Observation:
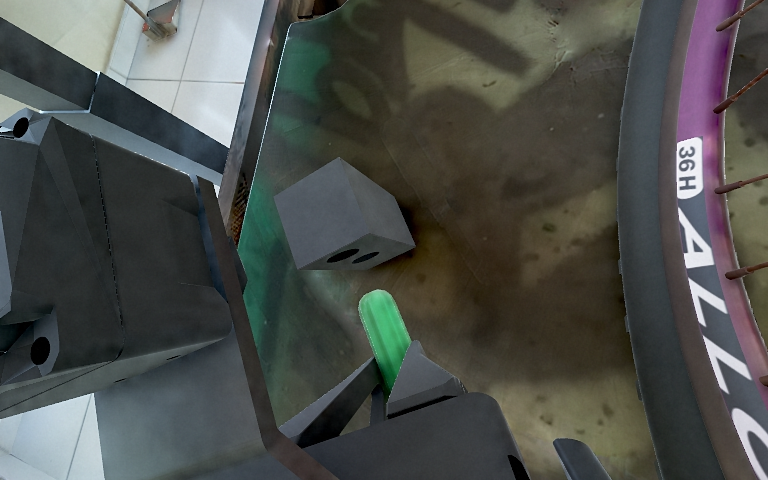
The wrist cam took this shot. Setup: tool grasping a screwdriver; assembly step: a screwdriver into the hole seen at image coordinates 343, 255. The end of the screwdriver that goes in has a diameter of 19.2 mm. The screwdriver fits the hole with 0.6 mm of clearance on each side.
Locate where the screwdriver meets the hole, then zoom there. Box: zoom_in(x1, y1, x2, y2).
zoom_in(260, 200, 450, 390)
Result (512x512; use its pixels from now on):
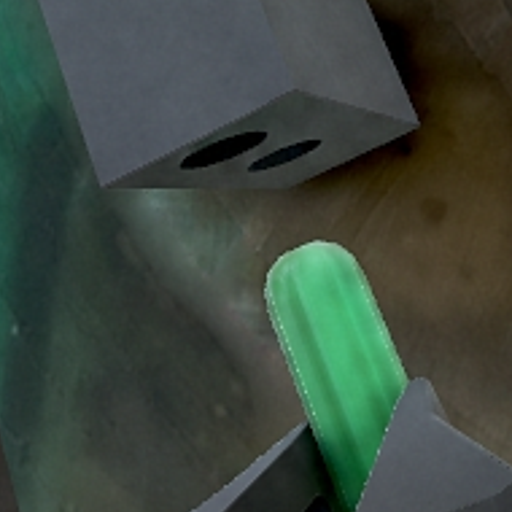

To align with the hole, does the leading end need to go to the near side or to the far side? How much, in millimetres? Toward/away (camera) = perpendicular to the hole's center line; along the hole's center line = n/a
Can't tell exactly from this view: probably between 12.0 mm to the far side and 24.0 mm to the far side. I'd look again from closer, or from another side.

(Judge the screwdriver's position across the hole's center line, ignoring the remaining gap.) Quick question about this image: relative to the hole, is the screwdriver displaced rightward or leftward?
It's displaced rightward.

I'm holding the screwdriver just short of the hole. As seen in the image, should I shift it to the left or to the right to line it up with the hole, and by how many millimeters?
To the left, 7.3 mm
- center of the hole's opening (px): [224, 150]
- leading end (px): [298, 247]
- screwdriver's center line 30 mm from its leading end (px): [358, 399]
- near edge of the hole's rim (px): [219, 140]
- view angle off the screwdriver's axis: 84°
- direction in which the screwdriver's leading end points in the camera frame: [-0.38, -0.89, 0.25]
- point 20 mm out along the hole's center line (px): [255, 235]
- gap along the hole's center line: 27.2 mm
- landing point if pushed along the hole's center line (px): [250, 120]
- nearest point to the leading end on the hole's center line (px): [267, 267]
